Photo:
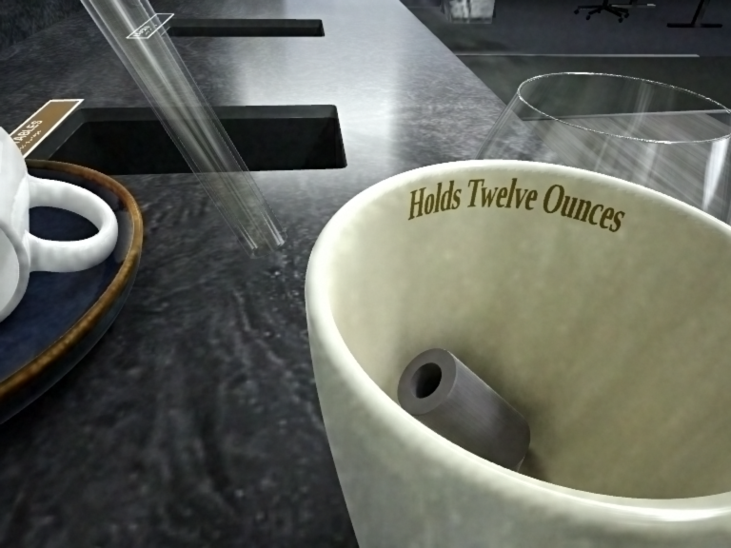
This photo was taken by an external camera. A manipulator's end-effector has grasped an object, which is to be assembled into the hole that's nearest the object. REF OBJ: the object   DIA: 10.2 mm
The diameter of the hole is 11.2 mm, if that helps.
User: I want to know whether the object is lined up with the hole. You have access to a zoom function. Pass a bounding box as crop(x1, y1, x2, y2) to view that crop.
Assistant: crop(140, 118, 570, 548)
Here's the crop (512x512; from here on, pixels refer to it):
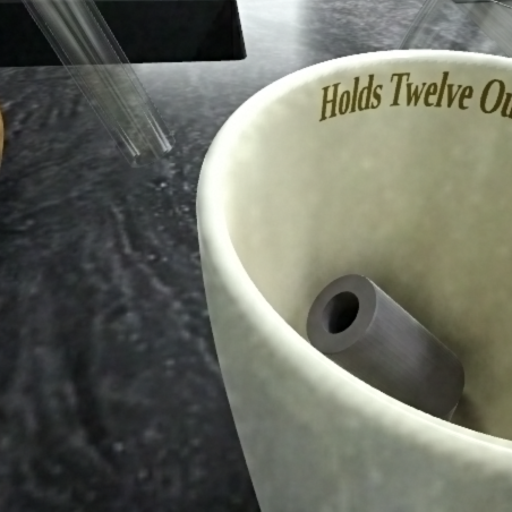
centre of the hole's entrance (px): (339, 312)
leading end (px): (153, 153)
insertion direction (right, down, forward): [0.66, 0.58, 0.47]
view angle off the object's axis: 70.7 degrees
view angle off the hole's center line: 48.1 degrees
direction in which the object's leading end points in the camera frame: [0.41, 0.78, 0.47]
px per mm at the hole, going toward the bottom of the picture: 4.2
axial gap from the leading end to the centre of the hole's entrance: 60 mm
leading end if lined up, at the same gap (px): (152, 164)
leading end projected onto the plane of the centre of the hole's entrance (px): (335, 299)

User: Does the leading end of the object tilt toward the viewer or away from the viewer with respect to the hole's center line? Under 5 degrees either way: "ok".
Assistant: ok

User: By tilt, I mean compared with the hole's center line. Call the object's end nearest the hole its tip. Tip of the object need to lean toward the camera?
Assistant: Yes

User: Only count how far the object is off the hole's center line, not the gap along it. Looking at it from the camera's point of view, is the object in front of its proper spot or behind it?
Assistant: behind

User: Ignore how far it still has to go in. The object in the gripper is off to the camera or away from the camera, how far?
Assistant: Away from the camera, 4 mm.

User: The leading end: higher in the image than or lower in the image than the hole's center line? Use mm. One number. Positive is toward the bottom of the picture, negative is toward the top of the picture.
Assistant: -2

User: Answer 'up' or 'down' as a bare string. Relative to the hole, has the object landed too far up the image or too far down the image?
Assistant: up

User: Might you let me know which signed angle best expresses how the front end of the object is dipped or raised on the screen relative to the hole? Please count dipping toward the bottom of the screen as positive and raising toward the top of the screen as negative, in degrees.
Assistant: +18.3°

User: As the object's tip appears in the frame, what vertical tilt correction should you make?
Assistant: Tip tilted up
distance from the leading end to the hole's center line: 4 mm
